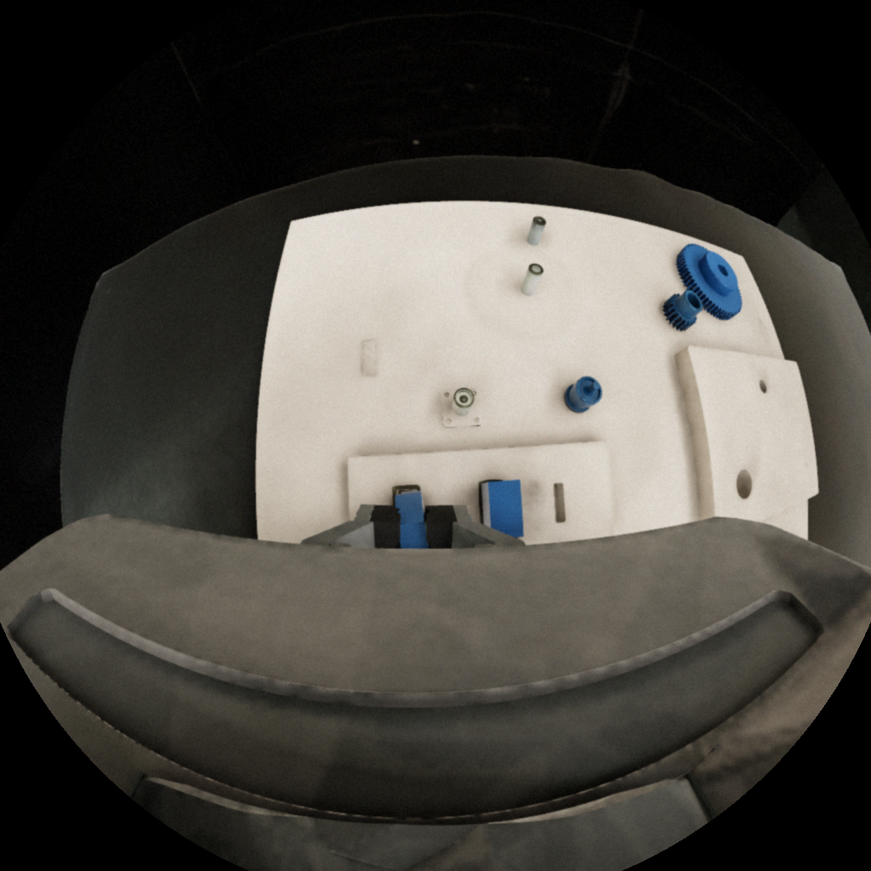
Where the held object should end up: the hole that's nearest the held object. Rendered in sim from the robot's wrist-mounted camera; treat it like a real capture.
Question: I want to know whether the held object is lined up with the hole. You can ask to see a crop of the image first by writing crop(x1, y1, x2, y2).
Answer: crop(370, 470, 470, 570)
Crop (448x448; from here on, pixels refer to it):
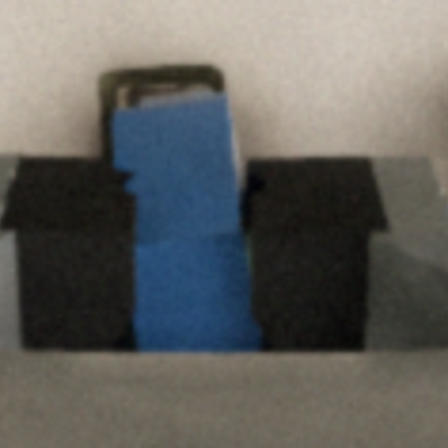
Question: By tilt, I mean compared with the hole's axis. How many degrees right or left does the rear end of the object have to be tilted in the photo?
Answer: 4° left.
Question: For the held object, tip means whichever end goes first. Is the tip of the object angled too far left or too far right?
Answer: Too far left
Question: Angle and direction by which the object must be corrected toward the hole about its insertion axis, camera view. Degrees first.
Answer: 6° clockwise
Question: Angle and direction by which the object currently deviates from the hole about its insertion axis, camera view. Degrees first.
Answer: 6° counterclockwise
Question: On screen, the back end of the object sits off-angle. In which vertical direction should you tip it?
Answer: Up
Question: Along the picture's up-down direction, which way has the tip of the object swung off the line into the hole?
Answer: Upward
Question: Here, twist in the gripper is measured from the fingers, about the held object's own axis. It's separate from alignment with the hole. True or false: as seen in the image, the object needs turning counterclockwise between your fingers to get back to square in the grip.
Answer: False
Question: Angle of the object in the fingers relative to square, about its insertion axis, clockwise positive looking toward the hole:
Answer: -10°
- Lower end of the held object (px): (193, 192)
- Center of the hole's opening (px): (166, 196)
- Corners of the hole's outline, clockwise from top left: (114, 86), (207, 82), (220, 305), (126, 308)
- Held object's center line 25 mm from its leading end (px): (191, 295)
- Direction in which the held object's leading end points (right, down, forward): [-0.06, -0.07, 1.00]
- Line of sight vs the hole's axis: 6°
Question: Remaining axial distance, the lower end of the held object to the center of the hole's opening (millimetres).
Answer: Hard to tell when looking along the axis: about 0 to 6 mm. A look from the side would settle it.
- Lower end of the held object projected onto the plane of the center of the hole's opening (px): (197, 190)
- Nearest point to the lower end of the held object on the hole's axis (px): (162, 198)
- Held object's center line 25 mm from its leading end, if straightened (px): (168, 212)
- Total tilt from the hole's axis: 15°
